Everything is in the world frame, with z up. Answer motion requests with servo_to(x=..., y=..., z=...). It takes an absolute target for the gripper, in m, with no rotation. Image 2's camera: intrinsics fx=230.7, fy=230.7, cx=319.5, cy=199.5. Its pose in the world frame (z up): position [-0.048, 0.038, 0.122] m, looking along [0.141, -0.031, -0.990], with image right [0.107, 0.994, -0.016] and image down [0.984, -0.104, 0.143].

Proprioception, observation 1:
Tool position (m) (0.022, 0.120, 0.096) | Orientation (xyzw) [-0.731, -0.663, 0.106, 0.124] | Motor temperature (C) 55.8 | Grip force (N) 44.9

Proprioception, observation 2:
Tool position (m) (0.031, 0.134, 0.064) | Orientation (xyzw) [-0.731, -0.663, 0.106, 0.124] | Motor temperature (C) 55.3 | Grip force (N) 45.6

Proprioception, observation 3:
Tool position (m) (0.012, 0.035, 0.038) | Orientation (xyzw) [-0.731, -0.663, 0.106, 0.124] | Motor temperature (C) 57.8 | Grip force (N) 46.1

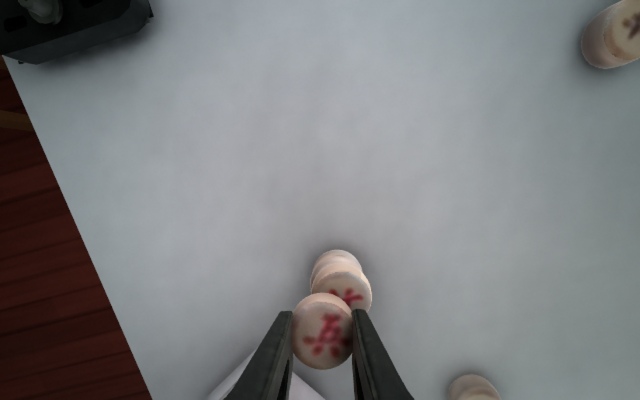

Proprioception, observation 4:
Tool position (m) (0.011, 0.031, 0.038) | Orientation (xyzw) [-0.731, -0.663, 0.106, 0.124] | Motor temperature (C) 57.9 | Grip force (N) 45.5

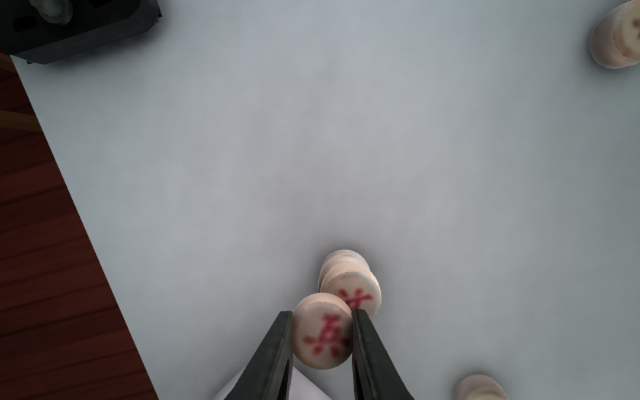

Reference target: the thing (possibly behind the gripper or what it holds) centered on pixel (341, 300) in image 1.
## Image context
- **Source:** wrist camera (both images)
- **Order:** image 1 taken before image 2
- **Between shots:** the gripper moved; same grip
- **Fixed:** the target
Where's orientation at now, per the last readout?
[-0.731, -0.663, 0.106, 0.124]

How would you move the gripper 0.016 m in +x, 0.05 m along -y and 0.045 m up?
servo_to(x=0.027, y=-0.019, z=0.083)

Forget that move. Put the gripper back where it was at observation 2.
servo_to(x=0.031, y=0.134, z=0.064)
